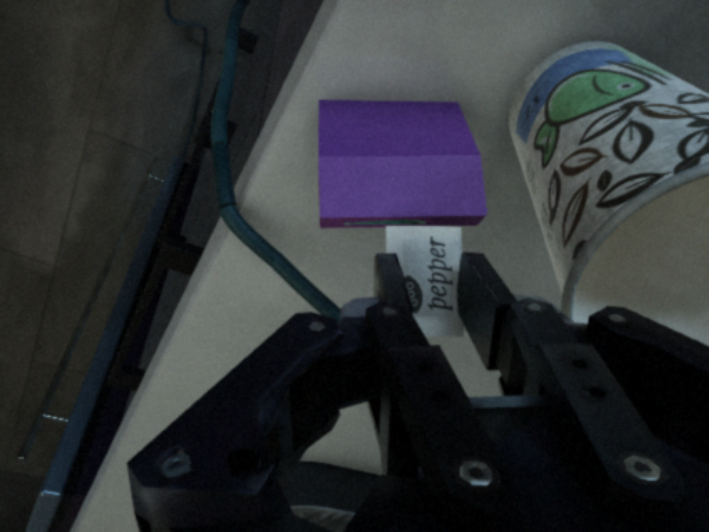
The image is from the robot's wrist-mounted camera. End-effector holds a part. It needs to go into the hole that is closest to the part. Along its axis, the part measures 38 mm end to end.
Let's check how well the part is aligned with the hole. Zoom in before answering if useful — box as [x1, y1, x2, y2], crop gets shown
[280, 150, 520, 390]
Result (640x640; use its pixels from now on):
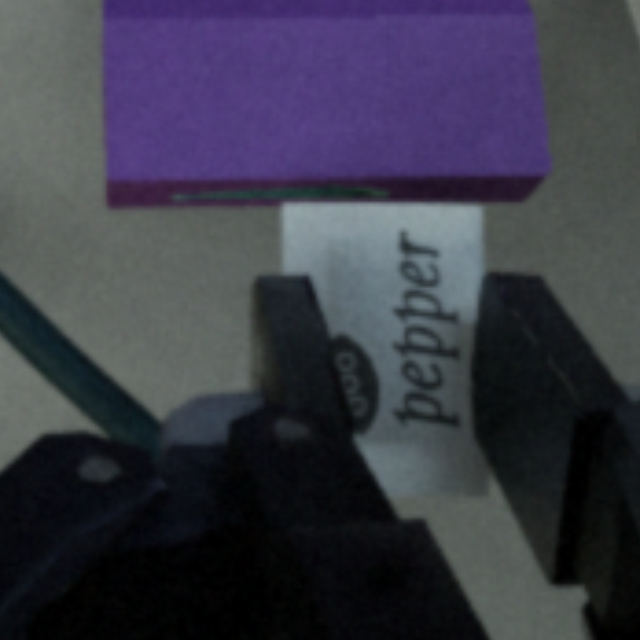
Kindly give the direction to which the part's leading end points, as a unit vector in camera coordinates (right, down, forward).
[0.00, -0.99, 0.14]
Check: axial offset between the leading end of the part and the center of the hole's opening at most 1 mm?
No
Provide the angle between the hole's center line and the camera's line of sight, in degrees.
70.5°
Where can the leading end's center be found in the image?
(383, 203)
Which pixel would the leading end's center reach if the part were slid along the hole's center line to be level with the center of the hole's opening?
(379, 157)
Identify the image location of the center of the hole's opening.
(276, 192)
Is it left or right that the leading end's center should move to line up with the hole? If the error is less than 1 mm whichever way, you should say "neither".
Left
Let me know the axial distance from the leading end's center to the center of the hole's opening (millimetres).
6 mm
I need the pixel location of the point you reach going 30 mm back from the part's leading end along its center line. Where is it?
(388, 432)
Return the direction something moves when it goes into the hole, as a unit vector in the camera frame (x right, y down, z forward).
[-0.04, -0.97, 0.26]
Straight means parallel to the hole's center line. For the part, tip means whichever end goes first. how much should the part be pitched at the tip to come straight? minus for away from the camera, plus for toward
-6.3°
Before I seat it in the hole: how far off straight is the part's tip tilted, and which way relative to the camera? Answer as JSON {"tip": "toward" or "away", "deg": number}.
{"tip": "toward", "deg": 6.3}
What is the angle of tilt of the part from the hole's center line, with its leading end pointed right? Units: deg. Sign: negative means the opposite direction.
3.0
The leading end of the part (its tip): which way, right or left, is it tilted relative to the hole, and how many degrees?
Right, 3.0°
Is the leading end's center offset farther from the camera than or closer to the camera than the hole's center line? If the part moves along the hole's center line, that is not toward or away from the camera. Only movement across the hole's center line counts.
Closer
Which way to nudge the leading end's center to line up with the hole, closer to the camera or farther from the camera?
Farther
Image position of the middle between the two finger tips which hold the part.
(389, 348)
